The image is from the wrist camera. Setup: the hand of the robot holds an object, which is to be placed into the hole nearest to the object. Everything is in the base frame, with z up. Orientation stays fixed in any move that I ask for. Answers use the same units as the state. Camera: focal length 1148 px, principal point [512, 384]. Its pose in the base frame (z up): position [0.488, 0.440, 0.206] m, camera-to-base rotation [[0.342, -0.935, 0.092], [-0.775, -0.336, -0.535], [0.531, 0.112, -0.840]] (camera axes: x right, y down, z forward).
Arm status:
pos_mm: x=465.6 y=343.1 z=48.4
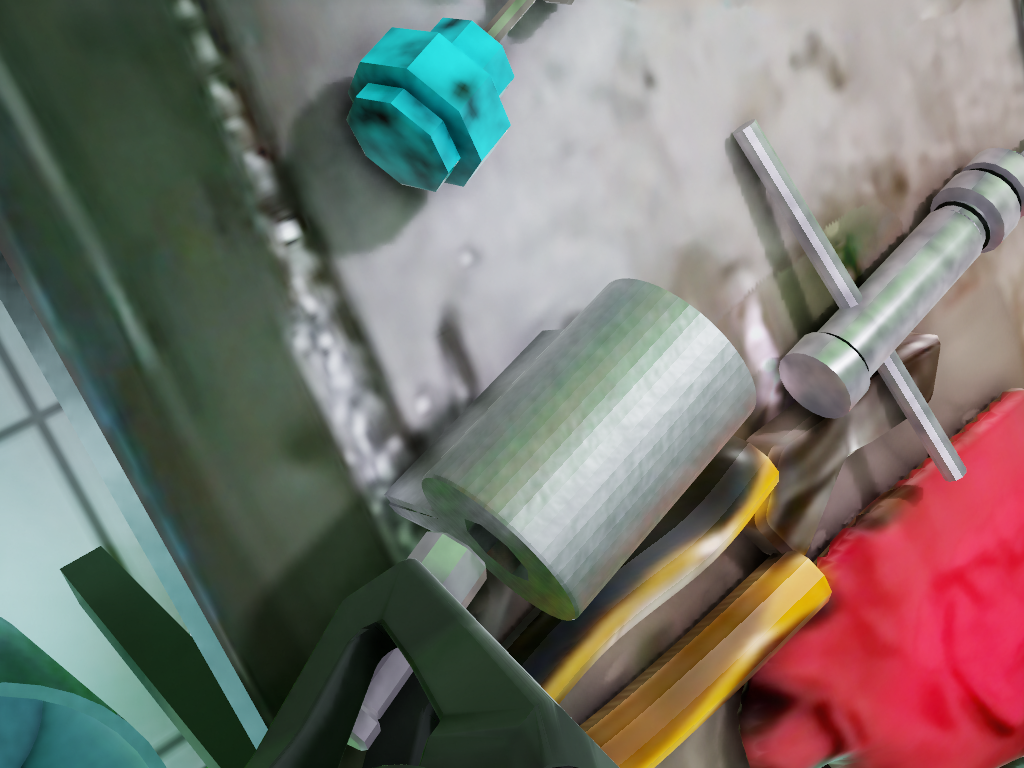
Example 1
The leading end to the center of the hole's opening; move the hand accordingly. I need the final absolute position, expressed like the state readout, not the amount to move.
x=467.7 y=335.4 z=47.1
